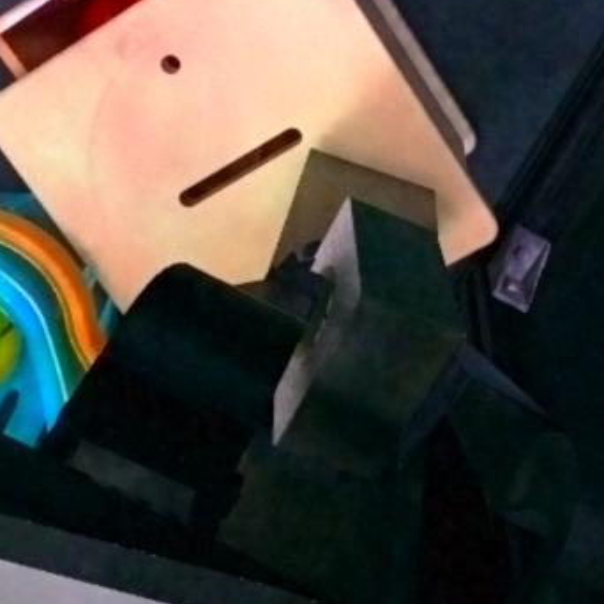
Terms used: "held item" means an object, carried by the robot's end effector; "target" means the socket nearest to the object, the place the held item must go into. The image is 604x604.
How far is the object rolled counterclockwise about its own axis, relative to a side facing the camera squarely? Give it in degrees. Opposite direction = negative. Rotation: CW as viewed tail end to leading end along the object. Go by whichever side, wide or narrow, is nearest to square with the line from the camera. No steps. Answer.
22
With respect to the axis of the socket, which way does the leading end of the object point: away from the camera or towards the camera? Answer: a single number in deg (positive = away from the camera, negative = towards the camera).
1
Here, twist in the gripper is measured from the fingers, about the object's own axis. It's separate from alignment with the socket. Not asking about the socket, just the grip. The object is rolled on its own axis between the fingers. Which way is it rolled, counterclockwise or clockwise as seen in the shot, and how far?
Counterclockwise, 10°
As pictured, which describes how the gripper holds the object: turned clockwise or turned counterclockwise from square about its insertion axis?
It's held turned counterclockwise from square.
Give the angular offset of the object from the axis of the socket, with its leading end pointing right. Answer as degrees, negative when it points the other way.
-8
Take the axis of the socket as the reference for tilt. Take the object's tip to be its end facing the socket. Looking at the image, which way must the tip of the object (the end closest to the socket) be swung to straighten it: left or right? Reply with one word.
right
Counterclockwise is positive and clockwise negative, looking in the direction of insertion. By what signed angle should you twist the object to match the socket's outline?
-9°
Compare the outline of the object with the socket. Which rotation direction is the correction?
Clockwise
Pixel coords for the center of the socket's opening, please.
[313, 412]
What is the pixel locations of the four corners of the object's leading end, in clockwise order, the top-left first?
[276, 325], [359, 356], [373, 485], [272, 451]
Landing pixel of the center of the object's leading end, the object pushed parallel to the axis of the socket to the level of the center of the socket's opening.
[312, 419]
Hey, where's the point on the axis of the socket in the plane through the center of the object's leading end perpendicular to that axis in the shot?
[321, 391]
